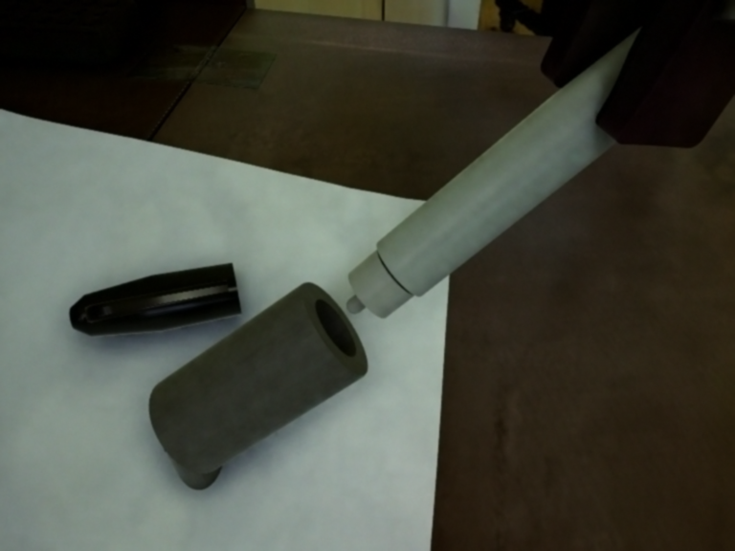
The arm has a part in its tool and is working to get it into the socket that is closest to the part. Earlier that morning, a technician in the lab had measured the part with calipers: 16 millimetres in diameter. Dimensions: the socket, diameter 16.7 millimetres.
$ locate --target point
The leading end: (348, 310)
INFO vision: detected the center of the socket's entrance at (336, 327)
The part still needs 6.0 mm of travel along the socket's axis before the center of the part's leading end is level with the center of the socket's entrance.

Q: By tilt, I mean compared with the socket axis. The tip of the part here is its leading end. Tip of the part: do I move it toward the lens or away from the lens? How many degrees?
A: Toward the lens, 6.1°

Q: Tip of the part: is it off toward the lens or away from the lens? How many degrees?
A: Away from the lens, 6.1°

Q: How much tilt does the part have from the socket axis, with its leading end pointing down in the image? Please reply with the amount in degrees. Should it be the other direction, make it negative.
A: +4.9

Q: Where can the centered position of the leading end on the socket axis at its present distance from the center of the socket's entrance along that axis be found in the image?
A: (355, 314)

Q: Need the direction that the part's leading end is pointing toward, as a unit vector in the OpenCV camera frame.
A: [-0.74, 0.60, 0.31]

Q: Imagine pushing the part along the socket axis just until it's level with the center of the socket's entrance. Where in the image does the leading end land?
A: (328, 323)

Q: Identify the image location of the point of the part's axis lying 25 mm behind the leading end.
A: (429, 245)

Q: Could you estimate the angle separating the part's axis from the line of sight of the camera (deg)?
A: 68.4

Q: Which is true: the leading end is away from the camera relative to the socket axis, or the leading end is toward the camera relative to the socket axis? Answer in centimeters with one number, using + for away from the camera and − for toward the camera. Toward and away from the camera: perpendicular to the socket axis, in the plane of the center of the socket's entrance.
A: -0.33

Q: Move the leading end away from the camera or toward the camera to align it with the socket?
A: away
